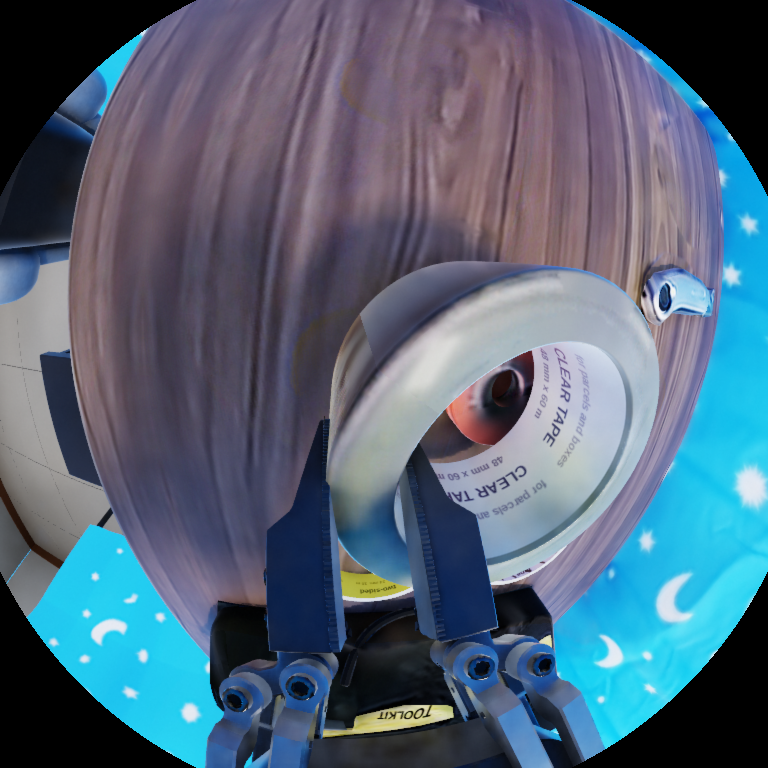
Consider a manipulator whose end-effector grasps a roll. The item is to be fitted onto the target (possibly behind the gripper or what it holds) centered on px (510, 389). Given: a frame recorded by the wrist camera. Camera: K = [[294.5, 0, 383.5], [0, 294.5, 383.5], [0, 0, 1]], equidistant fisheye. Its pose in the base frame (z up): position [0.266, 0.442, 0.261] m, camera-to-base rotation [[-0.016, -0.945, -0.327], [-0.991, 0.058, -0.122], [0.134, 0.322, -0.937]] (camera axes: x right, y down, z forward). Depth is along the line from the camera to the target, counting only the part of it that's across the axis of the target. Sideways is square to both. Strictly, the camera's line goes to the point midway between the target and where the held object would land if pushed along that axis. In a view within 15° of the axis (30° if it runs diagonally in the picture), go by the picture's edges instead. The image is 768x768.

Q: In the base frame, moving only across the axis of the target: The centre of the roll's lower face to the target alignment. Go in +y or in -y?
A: -y
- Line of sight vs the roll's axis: 33°
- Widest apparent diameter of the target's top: 125 px
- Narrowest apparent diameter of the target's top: 98 px
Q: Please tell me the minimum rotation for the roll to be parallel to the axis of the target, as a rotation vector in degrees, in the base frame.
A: [0, 4, 0]
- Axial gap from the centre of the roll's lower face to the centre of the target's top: 0.0088 m
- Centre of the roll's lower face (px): [460, 391]
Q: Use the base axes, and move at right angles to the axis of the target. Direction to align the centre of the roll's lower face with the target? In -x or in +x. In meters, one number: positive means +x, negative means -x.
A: -0.0047
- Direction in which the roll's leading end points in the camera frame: [-0.13, -0.39, 0.91]
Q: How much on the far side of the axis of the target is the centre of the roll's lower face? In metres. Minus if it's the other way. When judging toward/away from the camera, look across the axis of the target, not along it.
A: -0.0292
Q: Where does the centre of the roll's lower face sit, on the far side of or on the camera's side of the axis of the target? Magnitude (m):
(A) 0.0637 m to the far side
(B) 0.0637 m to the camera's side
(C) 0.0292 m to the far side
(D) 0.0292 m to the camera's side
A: D
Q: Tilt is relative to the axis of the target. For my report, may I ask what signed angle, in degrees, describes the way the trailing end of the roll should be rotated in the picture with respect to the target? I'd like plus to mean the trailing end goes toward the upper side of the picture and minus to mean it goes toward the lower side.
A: +3°
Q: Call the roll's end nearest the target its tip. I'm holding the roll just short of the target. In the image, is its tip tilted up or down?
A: Up
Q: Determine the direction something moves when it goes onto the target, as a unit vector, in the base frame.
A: [0.00, 0.00, -1.00]
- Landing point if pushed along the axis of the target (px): [453, 385]
